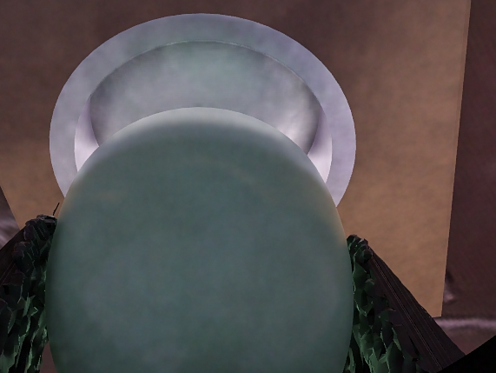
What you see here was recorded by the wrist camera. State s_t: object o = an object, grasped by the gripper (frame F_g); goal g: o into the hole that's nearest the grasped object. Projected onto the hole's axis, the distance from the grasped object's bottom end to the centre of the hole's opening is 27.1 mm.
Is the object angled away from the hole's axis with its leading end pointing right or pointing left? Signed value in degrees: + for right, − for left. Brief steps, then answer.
Leading end at (200, 242)
30 mm back along its center line: (202, 314)
If it were straight, that would be at (196, 355)
The difference has a component of 5.1 px right
At about 5.74 px/mm, that's 5.1 / 5.74 = 0.9 mm
Its back end leans asin(0.9 / 30) = 2° that way, so its leading end points left
Final answer: -2

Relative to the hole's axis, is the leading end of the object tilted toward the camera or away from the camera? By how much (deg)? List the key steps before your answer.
If it were straight, the object would be seen about 42° from end-on
It's seen about 24° from end-on
Its back end leans 42 - 24 = 18° toward the camera, so its leading end points away from the camera
Final answer: 18° away

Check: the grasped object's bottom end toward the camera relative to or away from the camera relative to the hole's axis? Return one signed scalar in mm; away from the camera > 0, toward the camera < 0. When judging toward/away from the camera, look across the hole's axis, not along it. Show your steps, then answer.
Leading end at (200, 242), hole at (204, 161)
Gap along the axis ≈ 27.1 mm
Pushed straight in, it lands at (202, 173)
Its miss has a component of 11.8 px away from the camera
Scale that way ≈ 3.21 px/mm
Offset = 11.8 / 3.21 = 3.7 mm
Final answer: 3.7

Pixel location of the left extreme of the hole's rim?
(74, 157)

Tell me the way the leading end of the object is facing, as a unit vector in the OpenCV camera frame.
[-0.08, -0.28, 0.96]
